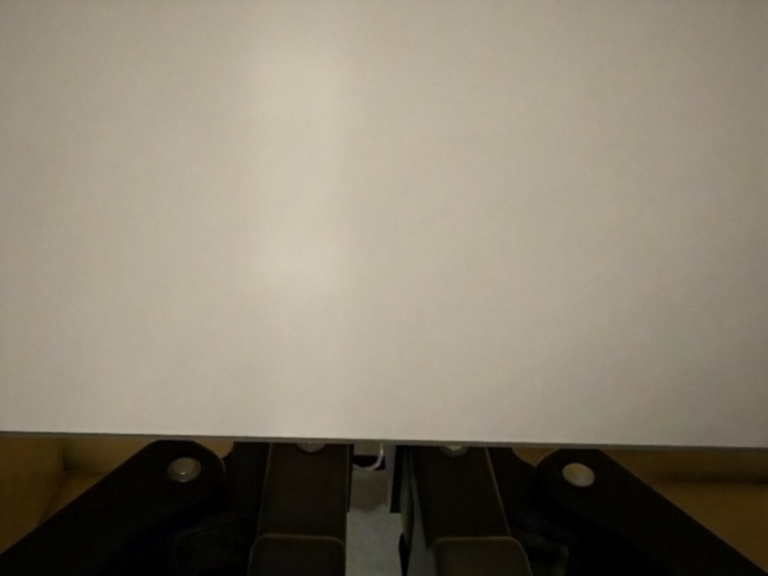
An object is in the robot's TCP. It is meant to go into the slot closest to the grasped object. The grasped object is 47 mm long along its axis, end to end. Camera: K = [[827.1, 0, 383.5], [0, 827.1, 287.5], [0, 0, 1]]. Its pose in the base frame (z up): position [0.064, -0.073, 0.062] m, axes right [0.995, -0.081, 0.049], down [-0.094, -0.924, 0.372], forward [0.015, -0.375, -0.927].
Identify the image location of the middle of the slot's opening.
(360, 462)
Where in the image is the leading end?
(360, 471)
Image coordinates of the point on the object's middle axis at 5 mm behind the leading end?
(361, 450)
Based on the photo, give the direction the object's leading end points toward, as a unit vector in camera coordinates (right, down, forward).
[-0.07, 0.97, 0.24]
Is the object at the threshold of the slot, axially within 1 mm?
yes
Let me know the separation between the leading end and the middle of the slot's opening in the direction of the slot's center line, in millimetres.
0.5
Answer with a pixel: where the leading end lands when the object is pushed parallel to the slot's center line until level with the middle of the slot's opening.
(360, 473)
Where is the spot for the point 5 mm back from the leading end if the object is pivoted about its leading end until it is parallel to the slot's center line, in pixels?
(361, 451)
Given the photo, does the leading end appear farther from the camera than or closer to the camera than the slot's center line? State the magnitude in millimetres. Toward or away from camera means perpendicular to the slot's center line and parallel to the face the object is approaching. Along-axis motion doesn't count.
4.2 mm closer
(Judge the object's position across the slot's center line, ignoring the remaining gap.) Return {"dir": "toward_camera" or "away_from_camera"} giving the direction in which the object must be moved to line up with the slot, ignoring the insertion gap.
{"dir": "away_from_camera"}
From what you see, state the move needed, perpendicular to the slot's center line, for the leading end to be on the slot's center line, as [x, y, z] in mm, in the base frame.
[0.2, 0.0, -4.2]
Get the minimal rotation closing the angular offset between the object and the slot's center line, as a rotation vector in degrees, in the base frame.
[7, -1, 0]
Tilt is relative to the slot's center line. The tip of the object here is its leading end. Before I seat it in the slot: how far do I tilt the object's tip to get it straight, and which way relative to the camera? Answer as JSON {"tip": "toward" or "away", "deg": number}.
{"tip": "away", "deg": 8}
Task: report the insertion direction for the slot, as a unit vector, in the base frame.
[-0.15, -0.99, 0.00]
